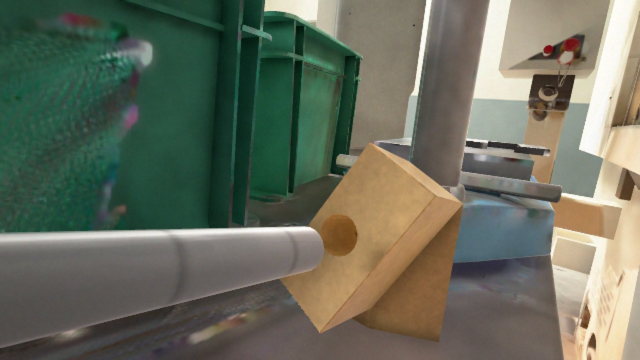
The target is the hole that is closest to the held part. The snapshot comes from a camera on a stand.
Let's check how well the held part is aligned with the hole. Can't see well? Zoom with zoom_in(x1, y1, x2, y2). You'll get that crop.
zoom_in(170, 130, 380, 340)
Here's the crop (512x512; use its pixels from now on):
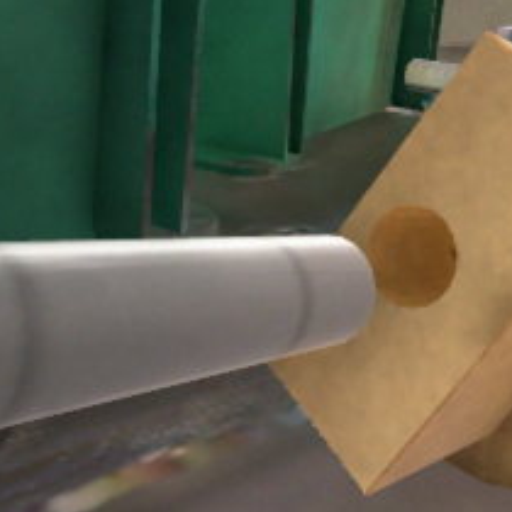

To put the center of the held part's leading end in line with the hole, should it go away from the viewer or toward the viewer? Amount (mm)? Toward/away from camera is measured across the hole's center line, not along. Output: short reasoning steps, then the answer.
Leading end at (331, 288), hole at (410, 255)
Gap along the axis ≈ 15.6 mm
Pushed straight in, it lands at (407, 281)
Its miss has a component of 5.1 px away from the viewer
Scale that way ≈ 7.3 px/mm
Offset = 5.1 / 7.3 = 0.7 mm
Final answer: Toward, 0.7 mm

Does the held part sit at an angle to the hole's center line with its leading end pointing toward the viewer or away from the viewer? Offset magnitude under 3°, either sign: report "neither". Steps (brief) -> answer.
Leading end at (331, 288)
30 mm back along its center line: (112, 317)
If it were straight, that would be at (91, 313)
The difference has a component of 19.9 px toward the viewer
At about 9.36 px/mm, that's 19.9 / 9.36 = 2.1 mm
Its rear end leans asin(2.1 / 30) = 4° that way, so its leading end points away from the viewer
Final answer: Away

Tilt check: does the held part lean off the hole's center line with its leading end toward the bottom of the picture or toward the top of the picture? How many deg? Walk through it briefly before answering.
Leading end at (331, 288)
30 mm back along its center line: (112, 317)
If it were straight, that would be at (91, 313)
The difference has a component of 6.0 px toward the bottom of the picture
At about 14.36 px/mm, that's 6.0 / 14.36 = 0.4 mm
Its rear end leans asin(0.4 / 30) = 1° that way, so its leading end points toward the top of the picture
Final answer: Up, 1°
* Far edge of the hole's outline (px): (366, 259)
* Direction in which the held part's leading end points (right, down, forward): [0.48, 0.11, 0.87]
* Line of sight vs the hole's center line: 30°
